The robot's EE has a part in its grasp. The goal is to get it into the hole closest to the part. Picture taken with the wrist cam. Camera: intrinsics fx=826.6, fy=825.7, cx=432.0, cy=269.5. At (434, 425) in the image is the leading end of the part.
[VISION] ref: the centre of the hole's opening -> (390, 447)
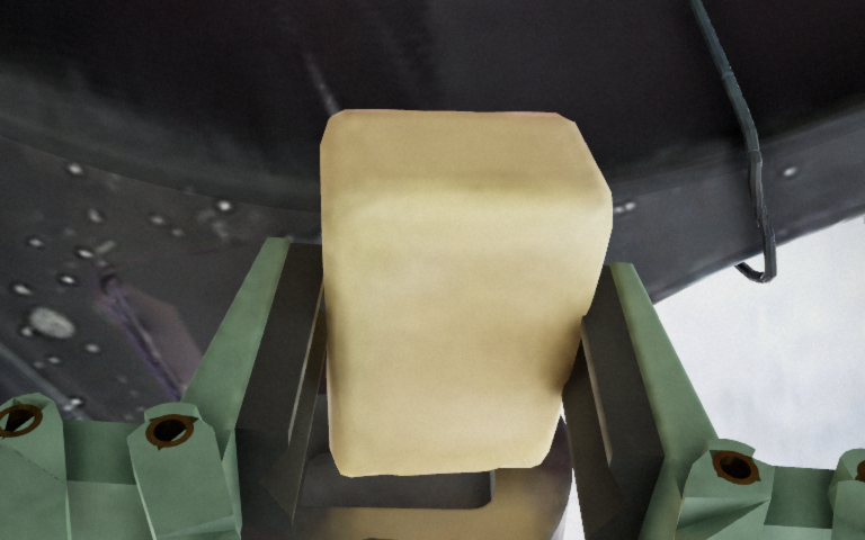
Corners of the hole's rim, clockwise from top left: (298, 393), (492, 395), (496, 510), (275, 506)
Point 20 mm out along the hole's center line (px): (385, 389)
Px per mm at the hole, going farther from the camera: 3.5
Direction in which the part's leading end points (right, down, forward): [-0.08, 0.75, 0.66]
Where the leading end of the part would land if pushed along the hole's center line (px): (434, 450)
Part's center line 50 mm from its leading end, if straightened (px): (429, 248)
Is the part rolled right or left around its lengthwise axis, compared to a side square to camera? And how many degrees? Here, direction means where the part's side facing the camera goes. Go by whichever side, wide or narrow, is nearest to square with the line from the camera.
Right, 13°
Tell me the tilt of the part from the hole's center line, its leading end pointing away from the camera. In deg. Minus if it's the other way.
+1
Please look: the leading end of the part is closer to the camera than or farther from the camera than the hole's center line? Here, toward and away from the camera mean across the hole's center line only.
Closer
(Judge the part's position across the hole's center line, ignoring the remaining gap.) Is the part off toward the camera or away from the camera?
toward the camera
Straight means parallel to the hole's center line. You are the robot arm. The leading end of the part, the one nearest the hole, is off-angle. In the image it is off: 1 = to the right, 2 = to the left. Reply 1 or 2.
2
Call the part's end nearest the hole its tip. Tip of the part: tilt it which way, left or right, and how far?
6° to the right
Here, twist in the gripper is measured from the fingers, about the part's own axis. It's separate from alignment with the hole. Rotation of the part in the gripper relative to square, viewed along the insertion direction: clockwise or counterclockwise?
Counterclockwise
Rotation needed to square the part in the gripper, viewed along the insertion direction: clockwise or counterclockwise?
Clockwise
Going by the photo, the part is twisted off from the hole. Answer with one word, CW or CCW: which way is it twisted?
CCW
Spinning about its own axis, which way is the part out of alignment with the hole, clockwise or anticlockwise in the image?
It's out anticlockwise.
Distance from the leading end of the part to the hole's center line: 10.1 mm
